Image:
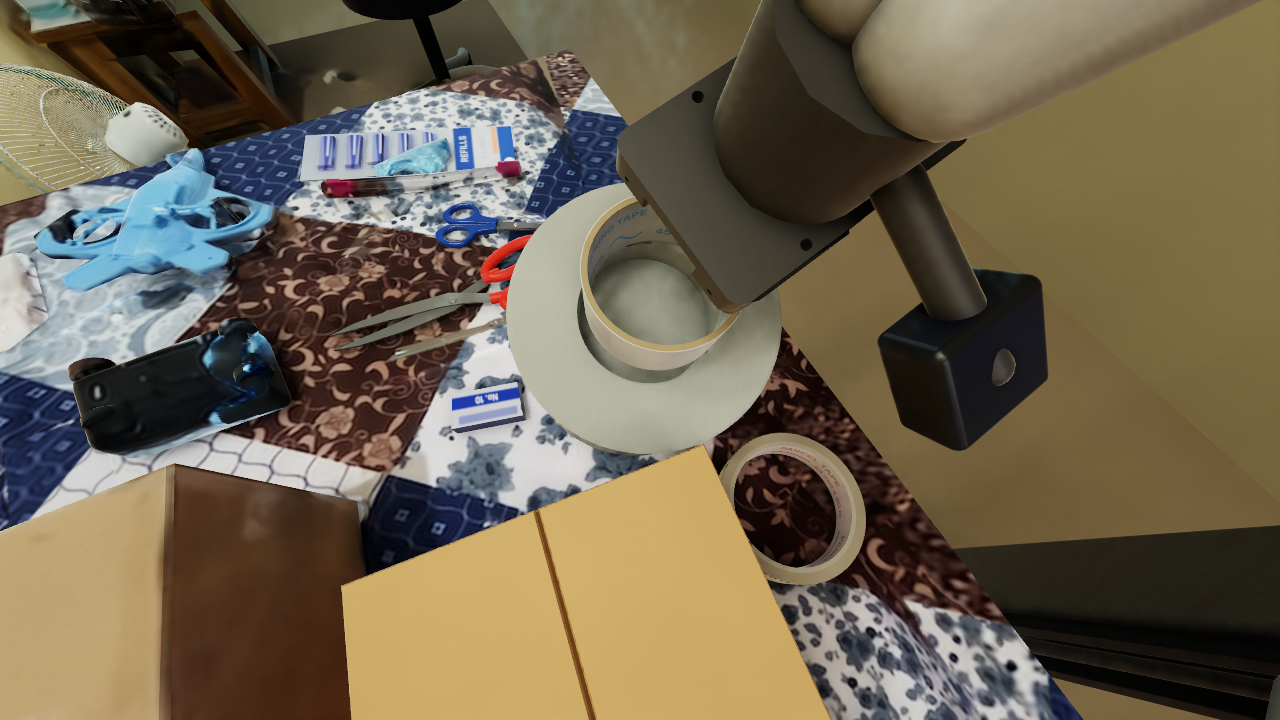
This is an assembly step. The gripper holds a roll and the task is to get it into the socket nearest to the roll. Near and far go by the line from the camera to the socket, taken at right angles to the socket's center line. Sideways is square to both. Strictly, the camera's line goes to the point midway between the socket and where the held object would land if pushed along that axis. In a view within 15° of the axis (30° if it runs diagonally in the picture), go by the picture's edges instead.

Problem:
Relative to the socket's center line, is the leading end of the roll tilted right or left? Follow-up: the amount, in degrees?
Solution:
4° right
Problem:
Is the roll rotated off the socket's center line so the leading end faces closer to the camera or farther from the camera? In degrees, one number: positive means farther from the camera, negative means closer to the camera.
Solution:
-4
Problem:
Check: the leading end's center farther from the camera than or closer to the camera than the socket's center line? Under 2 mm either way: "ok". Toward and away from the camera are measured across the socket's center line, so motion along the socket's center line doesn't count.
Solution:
Farther
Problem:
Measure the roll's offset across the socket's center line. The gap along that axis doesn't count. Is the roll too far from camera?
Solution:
Yes
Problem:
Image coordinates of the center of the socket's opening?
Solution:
(648, 312)
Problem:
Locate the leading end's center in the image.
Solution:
(655, 300)
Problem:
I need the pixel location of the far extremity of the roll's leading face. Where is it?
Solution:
(687, 244)
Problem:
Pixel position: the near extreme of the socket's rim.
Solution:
(614, 374)
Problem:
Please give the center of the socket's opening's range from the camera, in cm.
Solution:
25.7 cm
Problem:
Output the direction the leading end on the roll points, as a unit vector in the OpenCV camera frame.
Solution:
[-0.08, 0.21, 0.97]
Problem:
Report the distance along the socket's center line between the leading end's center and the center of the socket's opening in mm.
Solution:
Unclear from nearly end-on: about 0 to 26 mm. A look from the side would help.
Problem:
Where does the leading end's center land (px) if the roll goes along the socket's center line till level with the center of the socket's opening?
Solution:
(654, 303)
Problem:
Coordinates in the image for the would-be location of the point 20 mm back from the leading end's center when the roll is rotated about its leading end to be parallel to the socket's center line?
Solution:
(661, 291)
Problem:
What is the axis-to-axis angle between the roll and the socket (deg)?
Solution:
5
